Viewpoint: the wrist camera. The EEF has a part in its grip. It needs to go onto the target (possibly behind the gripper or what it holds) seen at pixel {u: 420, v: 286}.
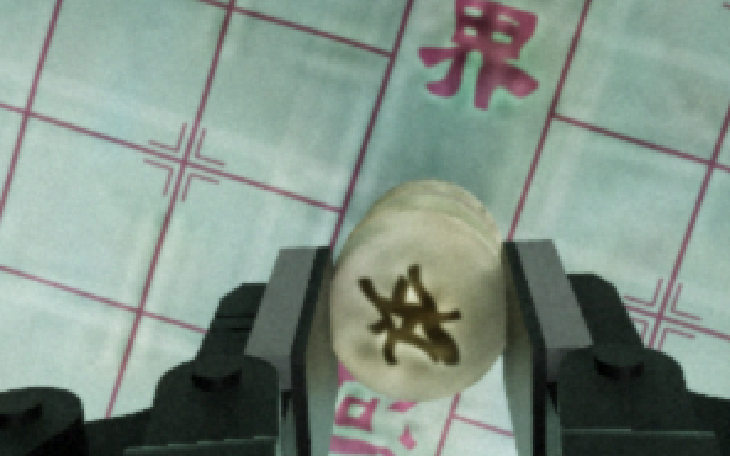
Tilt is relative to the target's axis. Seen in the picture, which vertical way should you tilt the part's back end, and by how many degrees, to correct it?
Up, 8°

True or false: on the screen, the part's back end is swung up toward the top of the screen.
False

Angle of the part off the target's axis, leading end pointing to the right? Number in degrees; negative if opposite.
-1

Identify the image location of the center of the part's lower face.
(417, 293)

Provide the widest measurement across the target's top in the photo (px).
172 px

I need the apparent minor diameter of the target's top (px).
168 px

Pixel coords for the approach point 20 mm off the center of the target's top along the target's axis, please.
(418, 315)

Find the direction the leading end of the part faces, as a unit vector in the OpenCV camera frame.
[0.01, -0.22, 0.98]

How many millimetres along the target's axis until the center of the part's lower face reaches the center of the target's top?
Unclear when looking along the axis: probably 0 to 10 mm. A look from the side would settle it.
